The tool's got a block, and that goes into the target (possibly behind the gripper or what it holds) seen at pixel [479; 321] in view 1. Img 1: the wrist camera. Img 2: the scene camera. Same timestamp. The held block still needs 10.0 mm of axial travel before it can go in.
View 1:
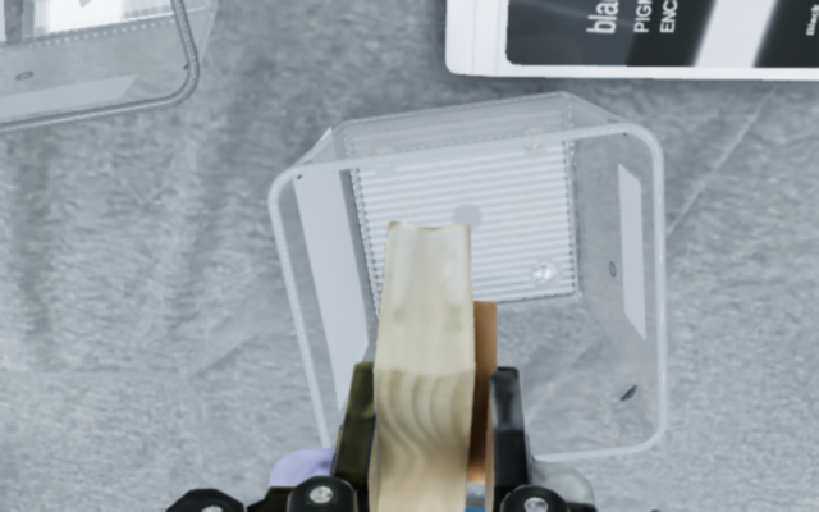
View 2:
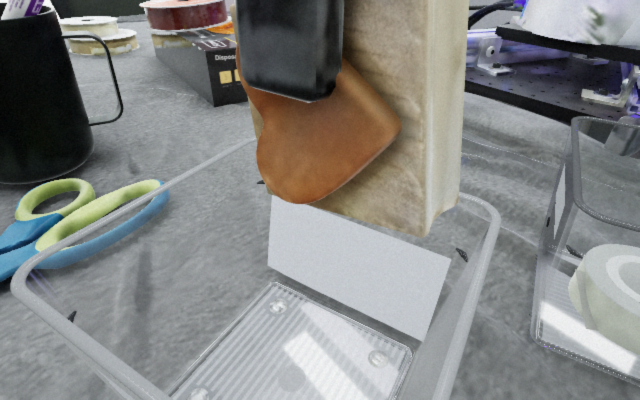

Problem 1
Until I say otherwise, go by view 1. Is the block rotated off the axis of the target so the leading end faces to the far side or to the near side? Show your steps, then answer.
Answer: Leading end at (426, 301)
50 mm back along its center line: (420, 454)
If it were straight, that would be at (427, 416)
The difference has a component of 40.5 px to the far side
At about 3.96 px/mm, that's 40.5 / 3.96 = 10.2 mm
Its back end leans asin(10.2 / 50) = 12° that way, so its leading end points to the near side
=> Near side
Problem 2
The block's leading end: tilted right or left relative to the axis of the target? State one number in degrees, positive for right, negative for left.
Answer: 3
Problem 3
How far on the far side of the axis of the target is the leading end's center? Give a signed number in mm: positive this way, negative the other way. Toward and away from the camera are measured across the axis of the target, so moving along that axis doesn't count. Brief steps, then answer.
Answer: View 1: leading end at (426, 301), target at (479, 321)
View 2: leading end at (354, 198), target at (288, 235)
Let g be the gap along the axis, d the offset away from view 1's camera, and s the offset to the right in view 1
s ≈ -13.5 mm
In view 1 it looks -6.5 mm out along the axis: 0.49 g + 0.87 d + 0.05 s = -6.5
In view 2 it looks 9.4 mm out along the axis: 0.76 g + 0.41 d - 0.5 s = 9.4
Solving: g = 10.2 mm, d = -12.4 mm
=> -12.4
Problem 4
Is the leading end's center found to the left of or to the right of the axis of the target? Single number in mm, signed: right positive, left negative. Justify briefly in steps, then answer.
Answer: Leading end at (426, 301), target at (479, 321)
Gap along the axis ≈ 10.0 mm
Pushed straight in, it lands at (426, 283)
Its miss has a component of 50.3 px left
Scale that way ≈ 3.72 px/mm
Offset = 50.3 / 3.72 = 13.5 mm
=> -13.5
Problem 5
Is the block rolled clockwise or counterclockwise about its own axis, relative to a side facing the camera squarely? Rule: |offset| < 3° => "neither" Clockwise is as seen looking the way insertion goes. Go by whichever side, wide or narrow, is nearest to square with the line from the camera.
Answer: neither
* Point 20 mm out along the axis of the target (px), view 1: (484, 360)
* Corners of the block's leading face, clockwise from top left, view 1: (388, 219), (470, 221), (460, 373), (389, 370)
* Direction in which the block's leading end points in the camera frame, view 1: [0.04, -0.60, 0.80]
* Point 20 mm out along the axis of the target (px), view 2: (287, 173)
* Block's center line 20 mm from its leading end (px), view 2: (348, 127)
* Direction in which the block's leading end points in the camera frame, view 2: [0.11, 0.89, 0.43]
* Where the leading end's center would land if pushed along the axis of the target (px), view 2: (351, 227)
